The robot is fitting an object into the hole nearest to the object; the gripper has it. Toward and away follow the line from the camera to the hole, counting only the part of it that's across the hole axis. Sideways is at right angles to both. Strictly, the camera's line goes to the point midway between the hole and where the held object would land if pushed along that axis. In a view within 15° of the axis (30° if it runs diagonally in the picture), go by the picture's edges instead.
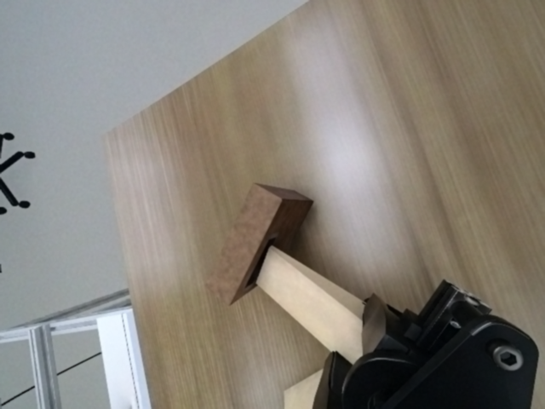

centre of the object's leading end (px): (263, 264)
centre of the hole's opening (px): (260, 262)
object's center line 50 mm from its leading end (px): (336, 319)
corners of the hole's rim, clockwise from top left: (269, 239), (276, 236), (253, 282), (244, 288)
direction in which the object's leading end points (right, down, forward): [-0.79, -0.48, 0.39]
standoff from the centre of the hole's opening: 1 mm
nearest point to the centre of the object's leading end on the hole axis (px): (261, 263)
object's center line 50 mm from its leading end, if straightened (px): (337, 316)
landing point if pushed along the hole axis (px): (262, 263)
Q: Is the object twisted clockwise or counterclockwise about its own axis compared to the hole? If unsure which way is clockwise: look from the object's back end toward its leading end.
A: counterclockwise
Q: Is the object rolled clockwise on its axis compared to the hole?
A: no
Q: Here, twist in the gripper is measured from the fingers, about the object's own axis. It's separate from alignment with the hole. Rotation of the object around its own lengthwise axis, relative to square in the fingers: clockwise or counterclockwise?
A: counterclockwise
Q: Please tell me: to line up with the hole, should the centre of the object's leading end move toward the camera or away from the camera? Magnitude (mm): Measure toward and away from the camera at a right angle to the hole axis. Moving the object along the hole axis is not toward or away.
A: Hard to tell from this view: probably between 7 mm toward and 3 mm away. A closer look or another angle would help.
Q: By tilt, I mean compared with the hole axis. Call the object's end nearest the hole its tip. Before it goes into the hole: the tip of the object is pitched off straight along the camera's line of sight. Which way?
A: Away from the lens
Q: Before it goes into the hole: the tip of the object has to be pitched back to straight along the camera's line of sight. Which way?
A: Toward the lens
